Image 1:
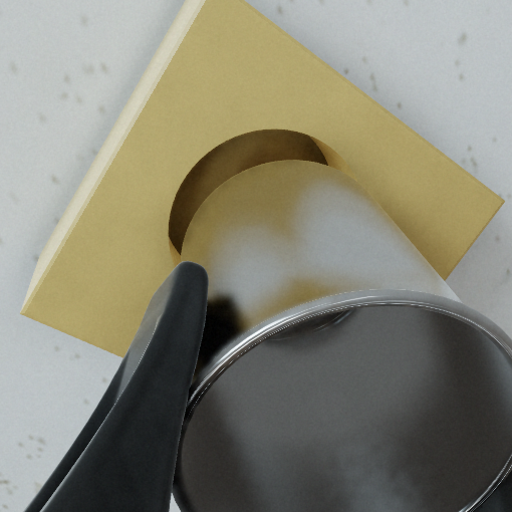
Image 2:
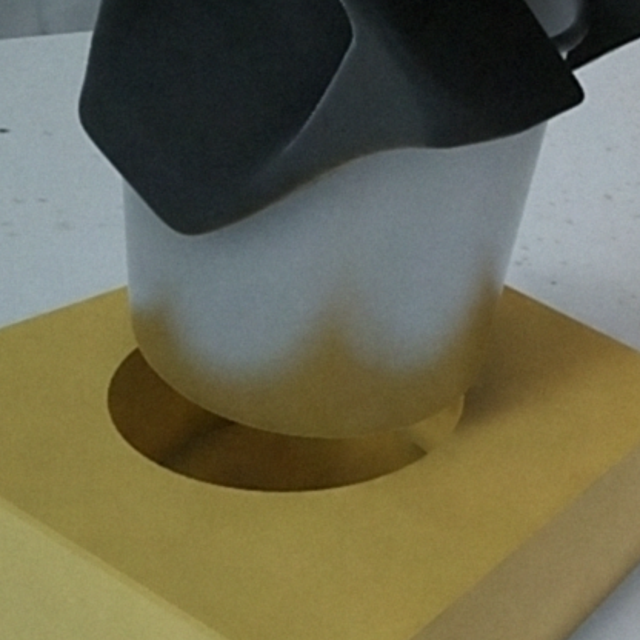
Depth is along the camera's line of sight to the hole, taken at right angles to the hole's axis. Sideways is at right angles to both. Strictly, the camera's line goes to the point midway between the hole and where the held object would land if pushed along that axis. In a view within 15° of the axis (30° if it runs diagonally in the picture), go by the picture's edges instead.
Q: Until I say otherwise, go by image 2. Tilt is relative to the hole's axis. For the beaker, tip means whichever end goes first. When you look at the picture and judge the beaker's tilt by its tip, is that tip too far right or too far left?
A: The tip is too far left.

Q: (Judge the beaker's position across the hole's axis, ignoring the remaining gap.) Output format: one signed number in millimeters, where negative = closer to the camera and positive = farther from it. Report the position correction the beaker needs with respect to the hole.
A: -1

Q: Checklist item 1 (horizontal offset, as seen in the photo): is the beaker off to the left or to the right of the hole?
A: Right

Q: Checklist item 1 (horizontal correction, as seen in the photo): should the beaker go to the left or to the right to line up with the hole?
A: Left

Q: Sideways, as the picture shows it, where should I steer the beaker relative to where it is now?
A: Further left

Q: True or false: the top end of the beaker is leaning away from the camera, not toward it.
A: False
